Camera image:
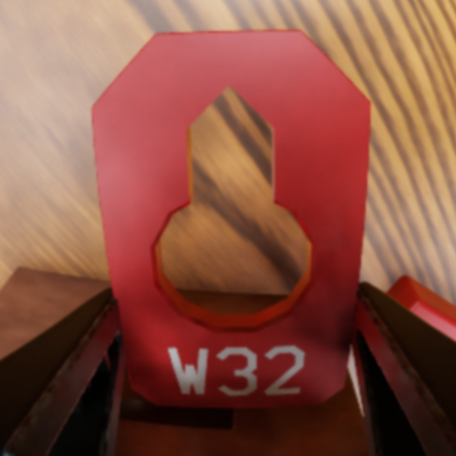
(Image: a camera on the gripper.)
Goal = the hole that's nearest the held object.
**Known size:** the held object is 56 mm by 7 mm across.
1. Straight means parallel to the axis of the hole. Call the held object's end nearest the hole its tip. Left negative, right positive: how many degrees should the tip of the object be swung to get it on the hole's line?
-5°
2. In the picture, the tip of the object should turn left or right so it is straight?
left
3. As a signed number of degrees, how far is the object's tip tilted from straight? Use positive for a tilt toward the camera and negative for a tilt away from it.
+5°
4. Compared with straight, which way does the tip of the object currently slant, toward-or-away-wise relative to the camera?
Toward the camera
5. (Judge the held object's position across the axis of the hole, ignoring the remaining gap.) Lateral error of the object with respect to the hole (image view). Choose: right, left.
Right
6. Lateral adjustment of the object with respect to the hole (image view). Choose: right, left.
Left
